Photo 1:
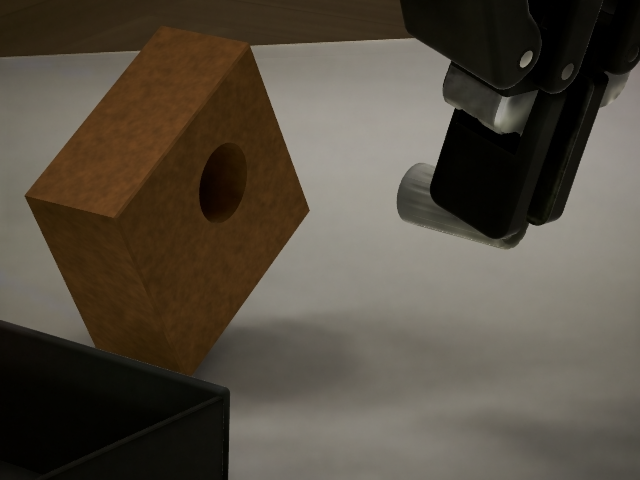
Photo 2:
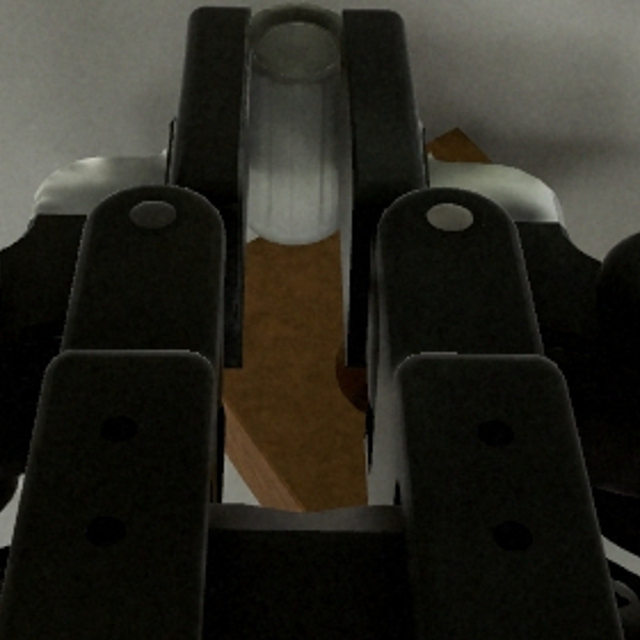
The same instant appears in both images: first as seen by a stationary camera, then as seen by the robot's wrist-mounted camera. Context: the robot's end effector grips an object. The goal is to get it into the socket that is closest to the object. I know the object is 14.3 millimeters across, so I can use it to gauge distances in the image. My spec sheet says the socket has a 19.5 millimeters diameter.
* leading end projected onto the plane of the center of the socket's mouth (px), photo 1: (251, 155)
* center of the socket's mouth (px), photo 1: (223, 183)
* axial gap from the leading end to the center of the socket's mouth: 45.7 mm
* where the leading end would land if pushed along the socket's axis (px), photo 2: (325, 394)
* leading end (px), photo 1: (414, 192)
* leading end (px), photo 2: (294, 201)
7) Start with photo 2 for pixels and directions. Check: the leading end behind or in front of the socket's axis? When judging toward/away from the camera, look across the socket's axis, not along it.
in front
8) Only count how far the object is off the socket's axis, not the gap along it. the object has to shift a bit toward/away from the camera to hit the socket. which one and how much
away, 3.5 mm
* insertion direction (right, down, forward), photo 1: [-0.83, -0.20, 0.51]
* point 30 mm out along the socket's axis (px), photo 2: (389, 243)
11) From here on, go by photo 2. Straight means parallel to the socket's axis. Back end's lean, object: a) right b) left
a
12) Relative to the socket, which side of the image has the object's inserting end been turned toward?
Left
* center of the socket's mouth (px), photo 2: (400, 364)
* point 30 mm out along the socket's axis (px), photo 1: (330, 208)
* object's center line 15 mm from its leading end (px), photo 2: (295, 120)
